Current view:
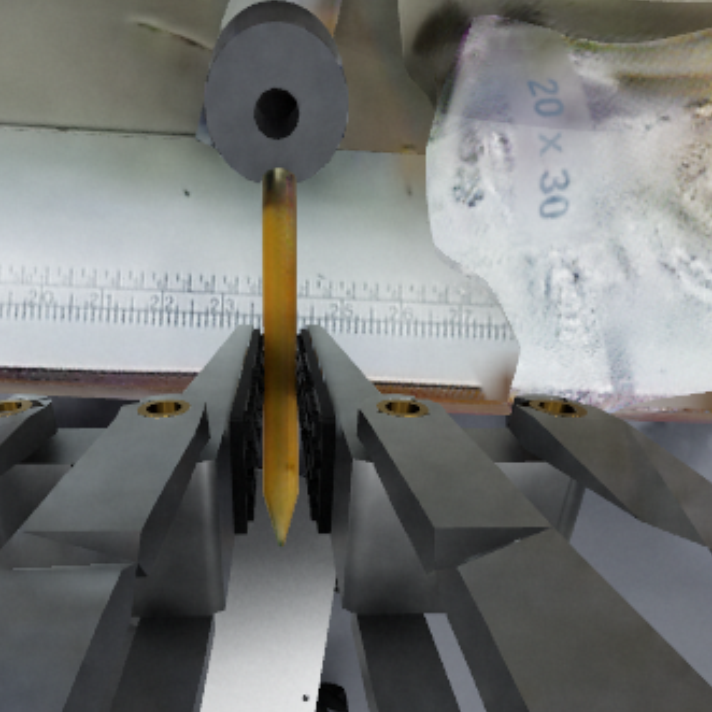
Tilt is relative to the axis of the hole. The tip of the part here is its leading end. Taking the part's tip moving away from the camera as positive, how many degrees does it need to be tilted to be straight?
25°
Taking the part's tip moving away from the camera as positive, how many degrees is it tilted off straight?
-25°
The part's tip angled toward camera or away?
toward
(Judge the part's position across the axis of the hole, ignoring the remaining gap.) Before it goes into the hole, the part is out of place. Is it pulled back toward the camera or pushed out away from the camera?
Pushed out
